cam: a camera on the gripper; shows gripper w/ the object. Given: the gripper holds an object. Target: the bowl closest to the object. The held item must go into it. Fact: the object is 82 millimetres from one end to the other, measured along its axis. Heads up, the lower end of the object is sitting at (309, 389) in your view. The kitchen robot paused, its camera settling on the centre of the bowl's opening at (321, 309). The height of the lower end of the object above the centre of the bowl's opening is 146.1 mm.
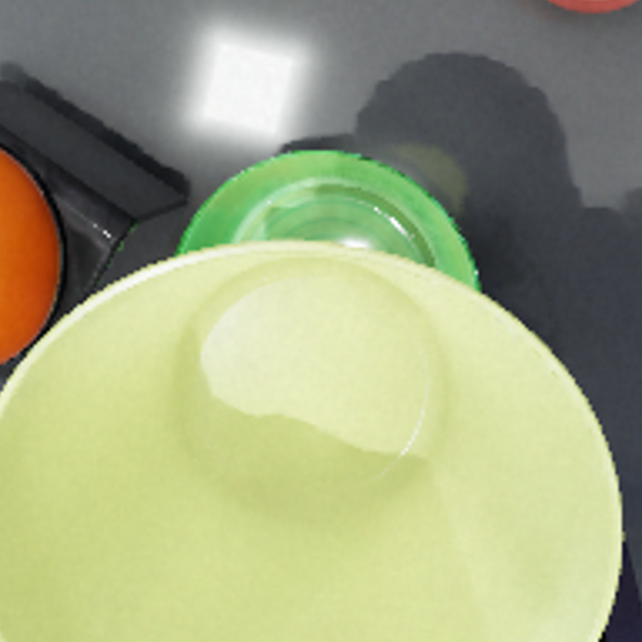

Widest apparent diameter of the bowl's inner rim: 308 px
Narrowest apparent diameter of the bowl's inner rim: 294 px
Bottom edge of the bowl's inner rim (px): (320, 454)
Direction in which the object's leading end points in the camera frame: [0.04, -0.06, 1.00]
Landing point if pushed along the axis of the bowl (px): (366, 271)
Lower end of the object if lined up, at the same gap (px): (231, 450)
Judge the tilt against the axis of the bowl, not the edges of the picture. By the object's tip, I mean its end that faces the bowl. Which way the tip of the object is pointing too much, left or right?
It points too much to the left.
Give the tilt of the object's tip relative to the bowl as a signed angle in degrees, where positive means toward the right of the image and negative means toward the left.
-7°
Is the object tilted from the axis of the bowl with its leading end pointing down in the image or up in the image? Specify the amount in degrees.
Down, 2°
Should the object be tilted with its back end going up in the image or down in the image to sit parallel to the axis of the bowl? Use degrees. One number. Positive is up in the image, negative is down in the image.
-2
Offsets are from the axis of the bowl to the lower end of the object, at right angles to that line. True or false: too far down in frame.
False
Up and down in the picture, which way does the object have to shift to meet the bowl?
Down
